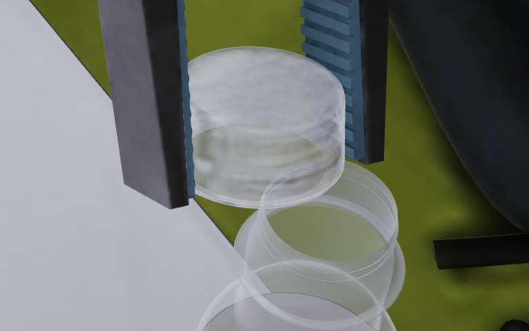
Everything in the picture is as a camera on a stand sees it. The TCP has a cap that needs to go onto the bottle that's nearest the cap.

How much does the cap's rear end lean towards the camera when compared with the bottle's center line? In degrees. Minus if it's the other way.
-16

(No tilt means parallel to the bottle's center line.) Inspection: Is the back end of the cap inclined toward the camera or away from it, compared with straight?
The back end is inclined 16° away from the camera.

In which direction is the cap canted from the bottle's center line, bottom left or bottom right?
Right

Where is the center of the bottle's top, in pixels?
x=329, y=216

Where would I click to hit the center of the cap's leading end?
x=253, y=161

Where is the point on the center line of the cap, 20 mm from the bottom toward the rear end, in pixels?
x=258, y=87

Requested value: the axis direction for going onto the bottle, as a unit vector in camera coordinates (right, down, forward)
[-0.11, 0.66, 0.74]

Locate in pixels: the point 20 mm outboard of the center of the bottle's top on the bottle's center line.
x=341, y=160

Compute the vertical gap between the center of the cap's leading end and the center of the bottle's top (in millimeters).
15.5 mm

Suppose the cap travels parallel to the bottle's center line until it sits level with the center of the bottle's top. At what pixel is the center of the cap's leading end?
x=244, y=204

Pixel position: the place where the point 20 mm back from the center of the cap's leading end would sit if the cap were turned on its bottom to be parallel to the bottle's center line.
x=264, y=103
